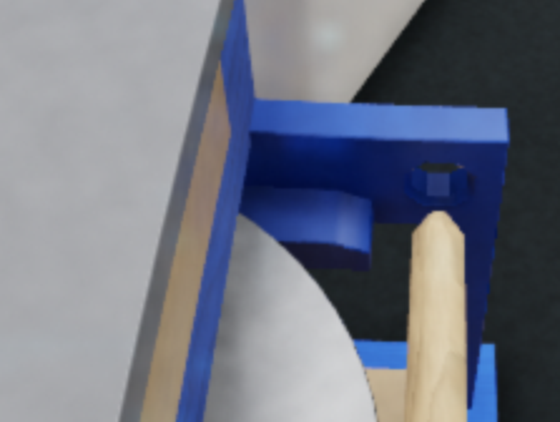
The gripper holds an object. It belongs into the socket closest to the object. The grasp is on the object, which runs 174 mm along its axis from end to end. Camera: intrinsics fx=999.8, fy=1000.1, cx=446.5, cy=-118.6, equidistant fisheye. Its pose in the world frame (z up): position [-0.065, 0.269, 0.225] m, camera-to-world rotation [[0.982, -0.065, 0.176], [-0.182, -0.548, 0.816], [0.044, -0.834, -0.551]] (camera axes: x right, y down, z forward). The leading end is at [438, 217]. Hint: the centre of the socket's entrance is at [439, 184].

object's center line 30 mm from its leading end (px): [436, 355]
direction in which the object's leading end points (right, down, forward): [0.00, -0.37, 0.93]
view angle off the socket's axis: 51°

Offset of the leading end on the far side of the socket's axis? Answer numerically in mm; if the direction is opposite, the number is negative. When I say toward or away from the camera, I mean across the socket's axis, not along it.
-2

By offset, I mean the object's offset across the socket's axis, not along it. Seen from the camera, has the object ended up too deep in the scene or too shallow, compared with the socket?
Too shallow

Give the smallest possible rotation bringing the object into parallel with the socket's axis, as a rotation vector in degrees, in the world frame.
[12, -2, 1]

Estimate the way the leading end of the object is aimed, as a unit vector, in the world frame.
[0.19, 0.96, -0.20]

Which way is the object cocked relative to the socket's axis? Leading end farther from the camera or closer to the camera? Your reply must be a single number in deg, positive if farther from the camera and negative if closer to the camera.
12
